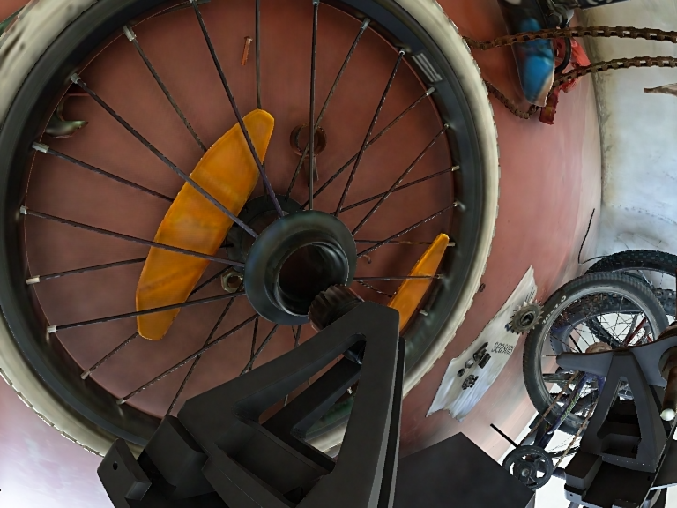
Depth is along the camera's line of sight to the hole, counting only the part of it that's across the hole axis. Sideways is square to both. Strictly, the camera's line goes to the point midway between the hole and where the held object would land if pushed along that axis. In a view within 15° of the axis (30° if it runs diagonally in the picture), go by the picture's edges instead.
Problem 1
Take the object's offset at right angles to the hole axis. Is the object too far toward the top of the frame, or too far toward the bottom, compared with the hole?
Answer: Too far toward the bottom

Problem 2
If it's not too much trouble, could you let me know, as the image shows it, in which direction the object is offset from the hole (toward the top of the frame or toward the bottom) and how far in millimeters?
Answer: Toward the bottom of the frame, 3.5 mm

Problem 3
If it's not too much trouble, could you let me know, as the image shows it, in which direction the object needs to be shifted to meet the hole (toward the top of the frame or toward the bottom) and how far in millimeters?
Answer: Toward the top of the frame, 3.5 mm

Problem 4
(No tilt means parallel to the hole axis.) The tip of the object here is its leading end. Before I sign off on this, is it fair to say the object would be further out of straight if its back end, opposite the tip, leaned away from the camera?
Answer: Yes

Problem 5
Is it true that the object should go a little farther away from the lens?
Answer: No

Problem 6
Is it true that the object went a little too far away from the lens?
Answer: Yes

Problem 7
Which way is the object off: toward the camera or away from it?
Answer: Away from the camera, 9.3 mm.
